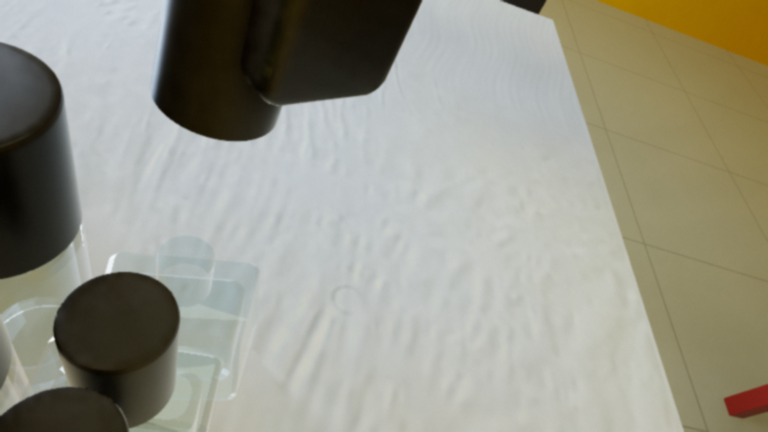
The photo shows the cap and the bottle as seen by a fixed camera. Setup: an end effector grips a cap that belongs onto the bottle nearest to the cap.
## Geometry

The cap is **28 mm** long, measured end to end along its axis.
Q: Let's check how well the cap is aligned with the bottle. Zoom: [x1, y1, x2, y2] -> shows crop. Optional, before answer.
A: [30, 0, 460, 430]
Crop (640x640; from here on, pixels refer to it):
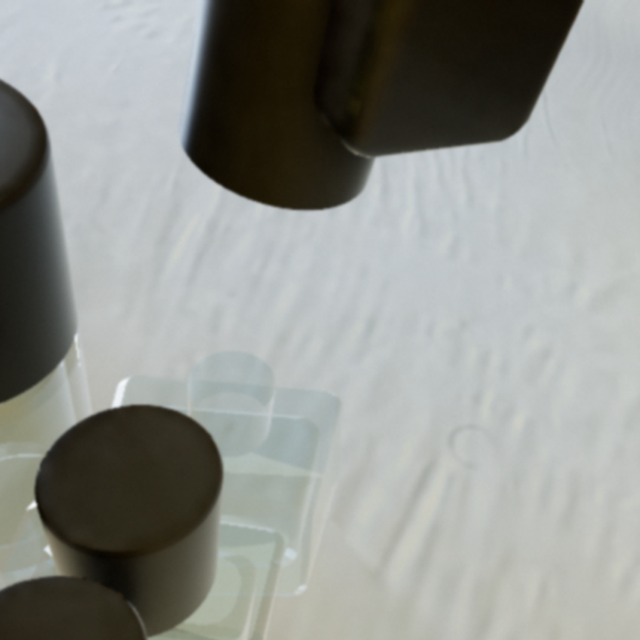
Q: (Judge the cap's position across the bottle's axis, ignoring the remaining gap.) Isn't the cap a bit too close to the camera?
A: Yes
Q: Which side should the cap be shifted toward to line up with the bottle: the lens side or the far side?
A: the far side
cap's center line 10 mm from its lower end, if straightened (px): (287, 65)
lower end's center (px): (278, 148)
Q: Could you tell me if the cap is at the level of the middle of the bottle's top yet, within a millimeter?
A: no
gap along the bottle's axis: 49 mm
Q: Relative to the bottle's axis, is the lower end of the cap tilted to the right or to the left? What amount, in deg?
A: left, 6°
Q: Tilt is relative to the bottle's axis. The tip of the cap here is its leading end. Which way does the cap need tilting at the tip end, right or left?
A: Right
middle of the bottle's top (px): (232, 383)
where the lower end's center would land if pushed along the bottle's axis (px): (251, 405)
